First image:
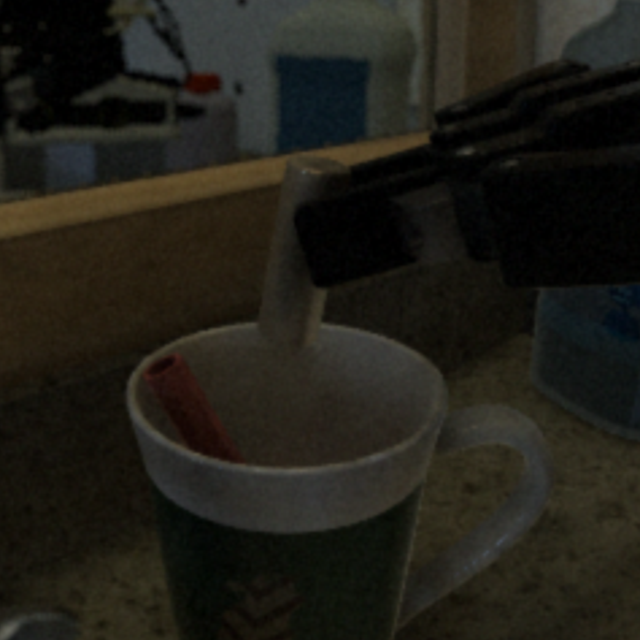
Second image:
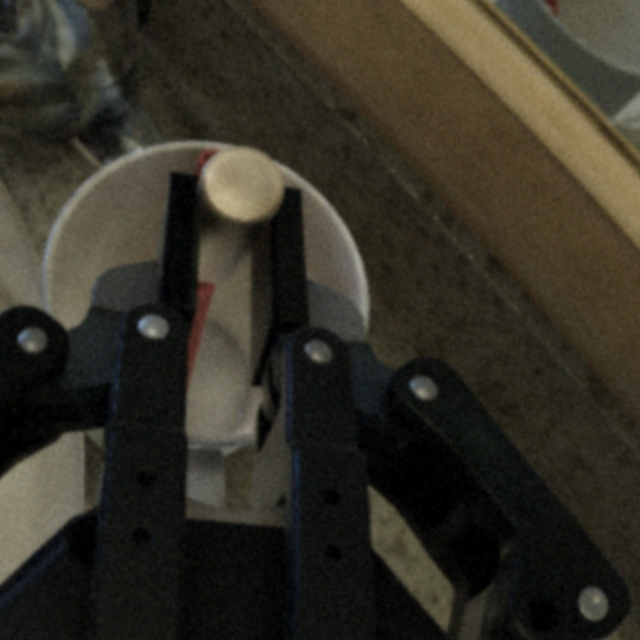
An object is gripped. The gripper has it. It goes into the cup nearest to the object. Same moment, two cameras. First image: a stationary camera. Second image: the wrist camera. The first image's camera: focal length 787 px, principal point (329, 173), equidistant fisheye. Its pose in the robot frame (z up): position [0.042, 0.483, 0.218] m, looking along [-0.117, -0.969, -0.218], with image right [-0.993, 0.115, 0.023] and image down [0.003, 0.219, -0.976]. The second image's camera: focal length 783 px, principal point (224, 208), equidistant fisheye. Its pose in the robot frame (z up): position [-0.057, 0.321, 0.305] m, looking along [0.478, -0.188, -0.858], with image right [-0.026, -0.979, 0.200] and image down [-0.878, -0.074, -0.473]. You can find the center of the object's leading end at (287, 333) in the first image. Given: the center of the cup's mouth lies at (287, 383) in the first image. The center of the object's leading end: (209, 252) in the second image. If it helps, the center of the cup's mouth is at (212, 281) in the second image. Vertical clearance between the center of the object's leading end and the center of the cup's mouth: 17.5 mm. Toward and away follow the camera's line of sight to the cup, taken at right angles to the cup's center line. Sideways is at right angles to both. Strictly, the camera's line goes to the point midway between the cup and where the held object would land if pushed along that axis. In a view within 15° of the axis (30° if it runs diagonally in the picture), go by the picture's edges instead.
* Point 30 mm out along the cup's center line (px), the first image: (288, 286)
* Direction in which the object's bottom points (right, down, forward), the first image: [-0.19, 0.95, 0.25]
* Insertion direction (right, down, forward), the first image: [-0.02, 0.98, 0.22]
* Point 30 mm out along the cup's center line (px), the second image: (235, 232)
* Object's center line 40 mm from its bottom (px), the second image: (235, 197)
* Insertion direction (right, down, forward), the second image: [-0.20, 0.47, 0.86]
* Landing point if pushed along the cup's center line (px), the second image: (198, 279)
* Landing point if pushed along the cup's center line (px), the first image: (286, 390)
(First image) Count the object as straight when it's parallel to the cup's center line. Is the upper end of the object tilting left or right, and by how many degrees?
Right, 9 degrees
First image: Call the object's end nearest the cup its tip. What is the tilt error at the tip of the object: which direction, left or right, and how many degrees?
Left, 9°
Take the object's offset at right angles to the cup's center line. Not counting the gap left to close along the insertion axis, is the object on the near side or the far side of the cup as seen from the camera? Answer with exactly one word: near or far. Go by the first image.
near
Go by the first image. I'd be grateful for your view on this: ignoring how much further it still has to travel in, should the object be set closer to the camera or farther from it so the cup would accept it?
farther
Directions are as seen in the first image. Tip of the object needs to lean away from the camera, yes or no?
No
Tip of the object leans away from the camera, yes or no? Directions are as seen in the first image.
Yes
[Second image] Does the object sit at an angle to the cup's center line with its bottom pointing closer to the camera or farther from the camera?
Farther
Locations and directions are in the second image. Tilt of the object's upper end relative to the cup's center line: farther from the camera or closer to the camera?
Closer
